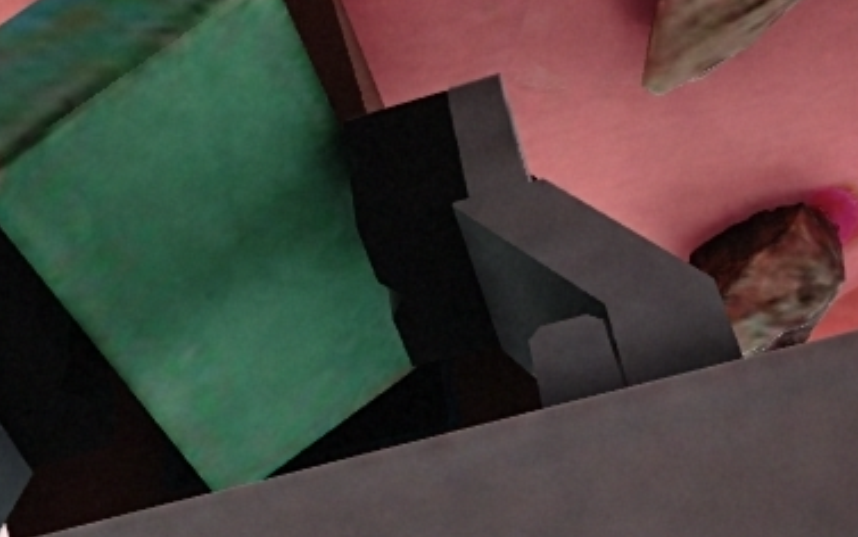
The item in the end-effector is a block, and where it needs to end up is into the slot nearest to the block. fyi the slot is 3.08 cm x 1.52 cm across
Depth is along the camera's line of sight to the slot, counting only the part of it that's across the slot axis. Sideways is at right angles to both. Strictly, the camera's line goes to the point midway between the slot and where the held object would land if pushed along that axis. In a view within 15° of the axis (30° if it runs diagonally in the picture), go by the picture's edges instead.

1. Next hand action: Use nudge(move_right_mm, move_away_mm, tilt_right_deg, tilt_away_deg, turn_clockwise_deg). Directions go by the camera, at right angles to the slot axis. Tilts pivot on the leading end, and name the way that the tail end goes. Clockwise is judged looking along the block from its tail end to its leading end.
nudge(-0.3, 0.1, 0, 0, 27)
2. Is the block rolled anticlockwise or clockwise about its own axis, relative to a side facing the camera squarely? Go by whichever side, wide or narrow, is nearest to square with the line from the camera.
Anticlockwise
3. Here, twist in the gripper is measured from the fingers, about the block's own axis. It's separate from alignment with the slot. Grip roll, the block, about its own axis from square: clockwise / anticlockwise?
Anticlockwise
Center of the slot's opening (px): (304, 393)
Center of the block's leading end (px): (304, 388)
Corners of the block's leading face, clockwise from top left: (168, 423), (377, 273), (443, 351), (225, 509)
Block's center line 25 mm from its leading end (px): (231, 270)
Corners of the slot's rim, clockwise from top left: (170, 364), (429, 303), (449, 424), (176, 484)
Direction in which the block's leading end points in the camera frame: [0.29, 0.55, 0.79]
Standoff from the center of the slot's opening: 1 mm
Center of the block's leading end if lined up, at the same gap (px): (301, 388)
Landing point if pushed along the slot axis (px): (306, 392)
